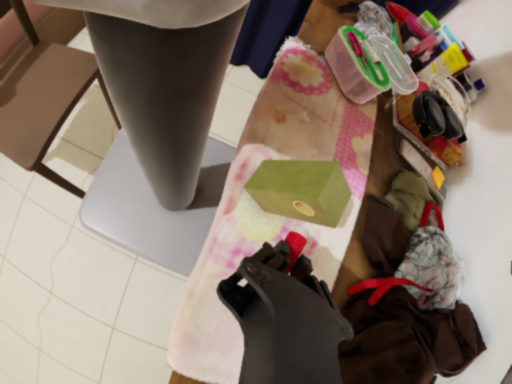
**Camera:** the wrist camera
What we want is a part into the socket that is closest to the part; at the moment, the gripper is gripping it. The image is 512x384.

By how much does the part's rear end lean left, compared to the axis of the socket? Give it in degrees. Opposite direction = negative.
-1
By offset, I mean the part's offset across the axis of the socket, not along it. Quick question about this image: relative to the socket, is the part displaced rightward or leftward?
It's displaced rightward.
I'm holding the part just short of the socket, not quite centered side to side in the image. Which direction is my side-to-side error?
Rightward.
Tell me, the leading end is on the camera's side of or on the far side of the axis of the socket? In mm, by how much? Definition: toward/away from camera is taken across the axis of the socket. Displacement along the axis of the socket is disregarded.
Hard to tell from this view: somewhere between 7.0 mm to the camera's side and 3.0 mm to the far side. I'd look again from closer, or from another side.
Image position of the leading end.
[302, 229]
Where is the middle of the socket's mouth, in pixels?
[303, 208]
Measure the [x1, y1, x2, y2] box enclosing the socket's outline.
[294, 202, 312, 214]
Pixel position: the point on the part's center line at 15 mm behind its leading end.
[293, 244]
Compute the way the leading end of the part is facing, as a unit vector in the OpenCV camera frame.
[0.53, -0.76, 0.36]
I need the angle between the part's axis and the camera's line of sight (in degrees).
70
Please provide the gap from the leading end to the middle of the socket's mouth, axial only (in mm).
20.4
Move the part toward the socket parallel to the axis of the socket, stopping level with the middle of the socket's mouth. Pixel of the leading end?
[312, 211]
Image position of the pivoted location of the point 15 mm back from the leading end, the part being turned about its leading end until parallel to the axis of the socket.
[293, 244]
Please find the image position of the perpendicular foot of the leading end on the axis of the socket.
[292, 226]
